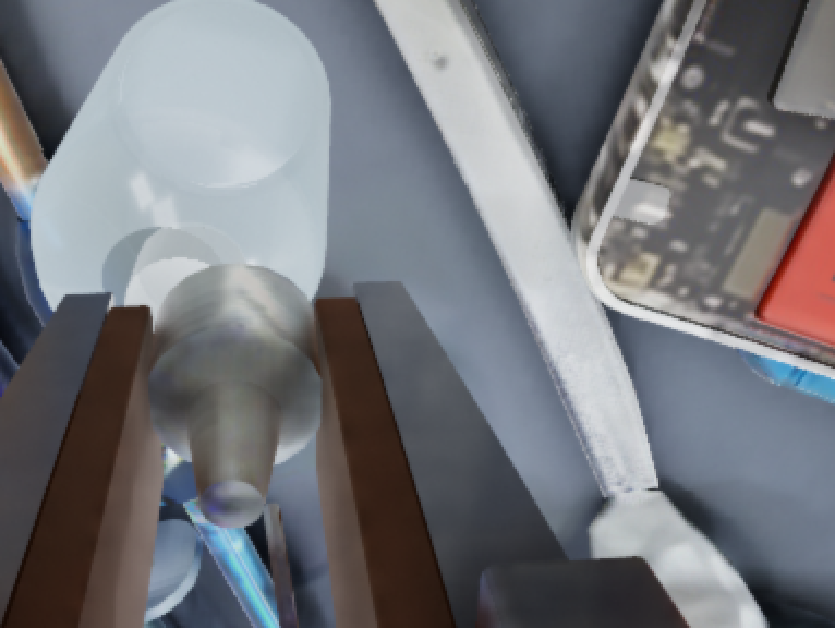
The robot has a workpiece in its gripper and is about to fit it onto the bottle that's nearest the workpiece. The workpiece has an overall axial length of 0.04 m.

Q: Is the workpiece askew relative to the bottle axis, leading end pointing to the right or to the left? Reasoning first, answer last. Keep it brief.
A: Leading end at [236, 335]
20 mm back along its center line: [231, 507]
If it were straight, that would be at [212, 508]
The difference has a component of 18.8 px to the right
At about 15.78 px/mm, that's 18.8 / 15.78 = 1.2 mm
Its tail end leans asin(1.2 / 20) = 3° that way, so its leading end points to the left
Answer: left
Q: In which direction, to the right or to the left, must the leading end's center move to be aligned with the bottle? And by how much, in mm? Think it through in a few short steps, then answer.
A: Leading end at [236, 335], bottle at [183, 309]
Gap along the axis ≈ 3.3 mm
Pushed straight on, it lands at [239, 312]
Its miss has a component of 56.1 px to the right
Scale that way ≈ 12.39 px/mm
Offset = 56.1 / 12.39 = 4.5 mm
Answer: 4.5 mm left
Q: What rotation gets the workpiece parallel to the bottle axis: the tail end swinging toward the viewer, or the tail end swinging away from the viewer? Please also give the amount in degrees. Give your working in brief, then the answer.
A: If it were straight, the workpiece would be seen about 33° from end-on
It's seen about 33° from end-on
Its tail end leans 33 - 33 = 0°
Answer: 0°
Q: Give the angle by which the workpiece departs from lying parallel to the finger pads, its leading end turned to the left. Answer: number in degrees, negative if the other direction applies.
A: -1
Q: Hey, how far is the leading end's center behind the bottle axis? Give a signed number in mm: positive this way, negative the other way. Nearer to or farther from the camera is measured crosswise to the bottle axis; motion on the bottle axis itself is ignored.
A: -0.7
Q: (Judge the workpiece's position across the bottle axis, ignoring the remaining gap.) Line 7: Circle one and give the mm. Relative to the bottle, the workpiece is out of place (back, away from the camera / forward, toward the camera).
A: Forward, toward the camera, 0.7 mm
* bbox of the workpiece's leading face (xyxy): [154, 263, 318, 401]
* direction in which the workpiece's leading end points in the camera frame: [0.05, -0.59, 0.80]
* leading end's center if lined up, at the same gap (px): [178, 332]
